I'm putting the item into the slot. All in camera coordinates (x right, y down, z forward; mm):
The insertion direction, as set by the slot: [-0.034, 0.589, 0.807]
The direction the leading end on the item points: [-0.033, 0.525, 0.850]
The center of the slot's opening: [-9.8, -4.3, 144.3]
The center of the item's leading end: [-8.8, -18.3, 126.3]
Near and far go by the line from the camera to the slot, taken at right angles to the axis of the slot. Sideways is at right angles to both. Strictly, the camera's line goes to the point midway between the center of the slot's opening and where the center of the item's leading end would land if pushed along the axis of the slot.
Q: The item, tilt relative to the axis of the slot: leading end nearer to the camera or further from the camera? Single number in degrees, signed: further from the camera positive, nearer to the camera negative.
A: +4.4

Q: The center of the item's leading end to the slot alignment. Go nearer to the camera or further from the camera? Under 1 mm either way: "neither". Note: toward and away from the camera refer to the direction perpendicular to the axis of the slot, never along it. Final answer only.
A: neither

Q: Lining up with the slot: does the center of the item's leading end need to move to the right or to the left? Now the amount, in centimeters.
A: 0.03 cm left
